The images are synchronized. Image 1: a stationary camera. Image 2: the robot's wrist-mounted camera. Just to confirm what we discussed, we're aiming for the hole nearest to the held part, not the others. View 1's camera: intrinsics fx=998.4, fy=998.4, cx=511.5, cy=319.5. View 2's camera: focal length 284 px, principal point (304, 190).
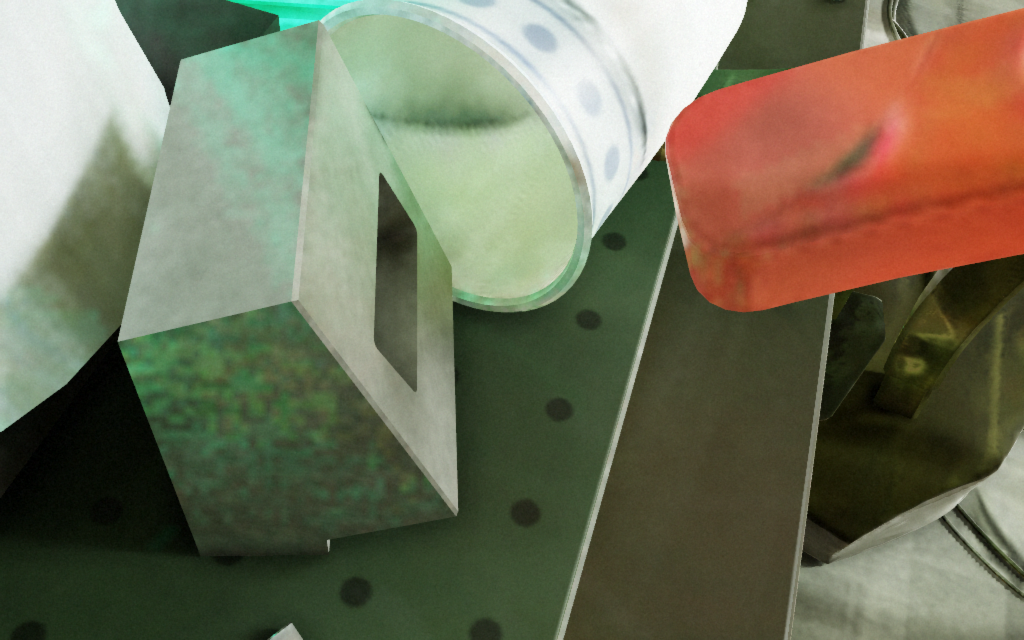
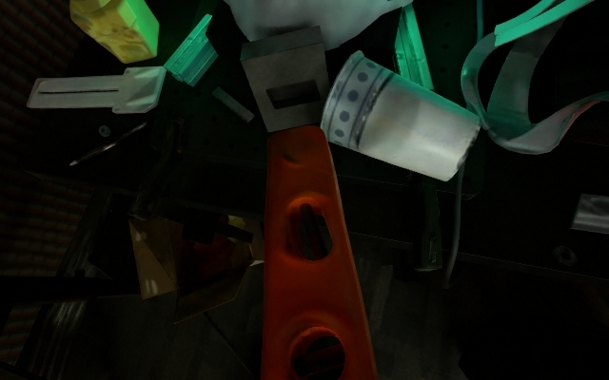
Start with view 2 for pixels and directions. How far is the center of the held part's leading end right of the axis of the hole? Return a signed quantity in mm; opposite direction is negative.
1

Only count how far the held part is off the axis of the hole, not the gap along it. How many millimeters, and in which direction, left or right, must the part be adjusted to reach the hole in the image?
1 mm, left

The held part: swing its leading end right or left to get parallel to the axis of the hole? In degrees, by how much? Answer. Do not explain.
0°

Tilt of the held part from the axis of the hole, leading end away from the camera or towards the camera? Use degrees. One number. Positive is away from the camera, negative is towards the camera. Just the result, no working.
0

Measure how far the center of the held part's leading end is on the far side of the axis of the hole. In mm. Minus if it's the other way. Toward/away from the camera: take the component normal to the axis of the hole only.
0

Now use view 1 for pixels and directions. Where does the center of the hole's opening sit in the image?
(397, 280)

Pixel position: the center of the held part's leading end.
(675, 213)

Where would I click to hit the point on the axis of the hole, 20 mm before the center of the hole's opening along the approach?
(508, 254)

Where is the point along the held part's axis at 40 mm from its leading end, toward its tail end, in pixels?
(927, 153)

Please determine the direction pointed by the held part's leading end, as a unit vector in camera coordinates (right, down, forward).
[-0.96, 0.22, 0.18]

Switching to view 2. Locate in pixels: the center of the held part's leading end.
(298, 136)

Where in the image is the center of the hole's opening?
(293, 95)

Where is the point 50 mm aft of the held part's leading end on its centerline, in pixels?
(303, 195)

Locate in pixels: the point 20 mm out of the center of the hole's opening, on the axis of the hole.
(295, 110)

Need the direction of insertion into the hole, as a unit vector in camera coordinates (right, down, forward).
[-0.07, -0.78, 0.62]

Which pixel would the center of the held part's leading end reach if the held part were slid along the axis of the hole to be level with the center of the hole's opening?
(294, 95)

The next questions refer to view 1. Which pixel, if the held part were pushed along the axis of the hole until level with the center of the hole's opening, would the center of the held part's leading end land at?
(398, 278)
